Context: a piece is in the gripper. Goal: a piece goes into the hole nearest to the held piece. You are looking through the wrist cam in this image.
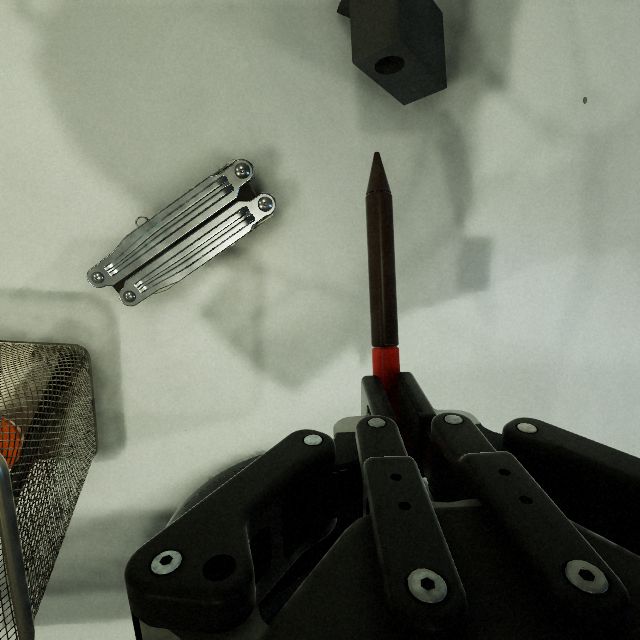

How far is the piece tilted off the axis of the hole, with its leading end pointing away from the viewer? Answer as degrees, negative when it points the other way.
-1
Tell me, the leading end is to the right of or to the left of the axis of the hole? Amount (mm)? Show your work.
Leading end at (376, 152), hole at (389, 65)
Gap along the axis ≈ 33.9 mm
Pushed straight in, it lands at (372, 66)
Its miss has a component of 17.3 px to the left
Scale that way ≈ 2.63 px/mm
Offset = 17.3 / 2.63 = 6.6 mm
Answer: 6.6 mm left
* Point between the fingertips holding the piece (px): (385, 395)
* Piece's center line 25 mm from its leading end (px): (379, 217)
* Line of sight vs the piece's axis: 68°
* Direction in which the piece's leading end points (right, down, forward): [-0.04, -1.00, 0.02]
